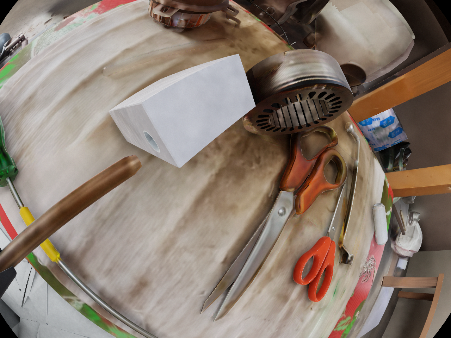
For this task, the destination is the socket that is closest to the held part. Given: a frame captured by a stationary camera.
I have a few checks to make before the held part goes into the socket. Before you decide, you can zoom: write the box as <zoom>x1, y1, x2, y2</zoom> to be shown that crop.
<zoom>70, 100, 180, 210</zoom>
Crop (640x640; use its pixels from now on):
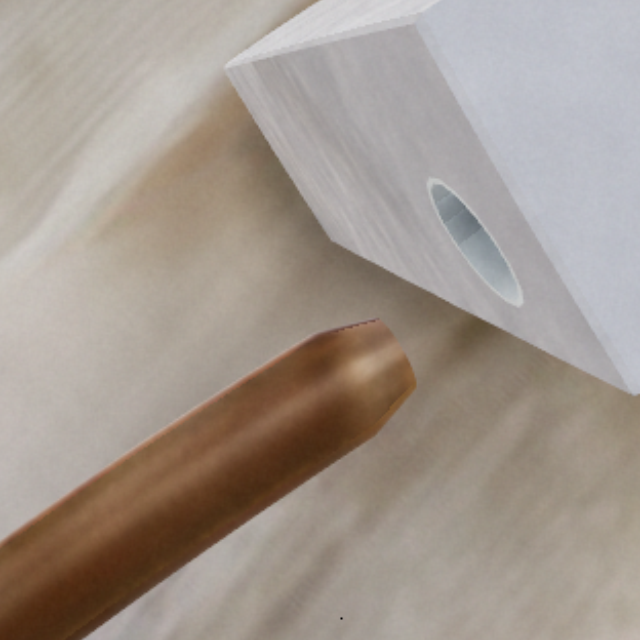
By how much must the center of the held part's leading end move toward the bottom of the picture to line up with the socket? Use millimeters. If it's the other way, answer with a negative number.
-3
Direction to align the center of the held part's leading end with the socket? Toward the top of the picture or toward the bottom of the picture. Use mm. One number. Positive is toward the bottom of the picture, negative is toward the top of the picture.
-3
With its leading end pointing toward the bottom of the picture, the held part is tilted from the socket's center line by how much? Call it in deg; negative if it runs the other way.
8
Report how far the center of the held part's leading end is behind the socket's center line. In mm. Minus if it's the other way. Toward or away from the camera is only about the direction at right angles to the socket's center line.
3
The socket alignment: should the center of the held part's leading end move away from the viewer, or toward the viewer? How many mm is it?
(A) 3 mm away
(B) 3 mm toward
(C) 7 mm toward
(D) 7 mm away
B
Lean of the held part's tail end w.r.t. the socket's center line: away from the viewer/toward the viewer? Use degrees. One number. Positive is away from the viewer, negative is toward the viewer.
-8
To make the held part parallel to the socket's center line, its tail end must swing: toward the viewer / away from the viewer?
away
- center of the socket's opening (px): [473, 243]
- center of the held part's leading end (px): [394, 354]
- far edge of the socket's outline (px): [462, 253]
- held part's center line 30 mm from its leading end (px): [60, 576]
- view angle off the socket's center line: 77°
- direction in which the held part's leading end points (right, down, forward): [0.64, -0.51, 0.57]
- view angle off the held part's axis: 76°
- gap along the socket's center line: 9 mm
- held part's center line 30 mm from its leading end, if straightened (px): [102, 617]
